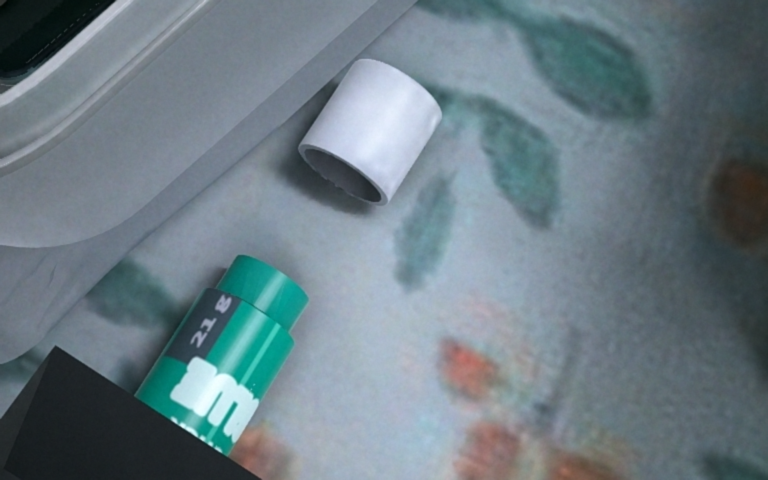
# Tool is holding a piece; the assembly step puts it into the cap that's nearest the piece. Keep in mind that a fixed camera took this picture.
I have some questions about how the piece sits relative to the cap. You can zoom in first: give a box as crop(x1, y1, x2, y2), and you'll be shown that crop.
crop(50, 40, 490, 480)
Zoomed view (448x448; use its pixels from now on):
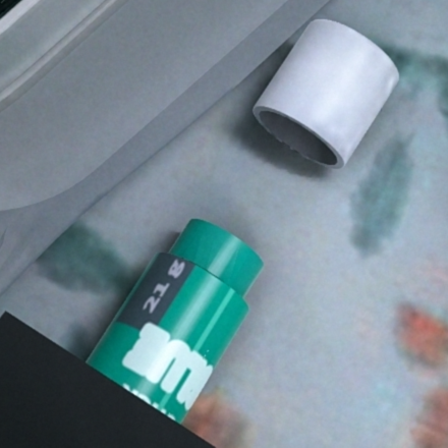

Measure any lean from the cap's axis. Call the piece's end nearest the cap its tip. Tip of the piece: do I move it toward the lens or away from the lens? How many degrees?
Toward the lens, 6°

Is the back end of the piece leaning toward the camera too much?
Yes

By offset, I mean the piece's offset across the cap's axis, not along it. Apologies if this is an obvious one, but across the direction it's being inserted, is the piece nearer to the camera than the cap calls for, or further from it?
further

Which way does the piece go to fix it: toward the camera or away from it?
Toward the camera, 3 mm.

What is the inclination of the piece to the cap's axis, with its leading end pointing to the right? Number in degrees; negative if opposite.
-1

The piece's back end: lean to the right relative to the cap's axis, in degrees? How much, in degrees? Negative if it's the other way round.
1

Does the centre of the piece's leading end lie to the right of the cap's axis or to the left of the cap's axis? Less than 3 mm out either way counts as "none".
none

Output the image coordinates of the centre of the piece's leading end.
(226, 243)

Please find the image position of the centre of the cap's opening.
(298, 138)

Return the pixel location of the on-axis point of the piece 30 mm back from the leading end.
(154, 359)

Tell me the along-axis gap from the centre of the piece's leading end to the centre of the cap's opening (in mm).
28 mm

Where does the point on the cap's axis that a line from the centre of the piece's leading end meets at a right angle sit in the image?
(229, 243)

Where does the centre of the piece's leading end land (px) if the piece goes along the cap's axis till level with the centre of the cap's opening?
(294, 139)
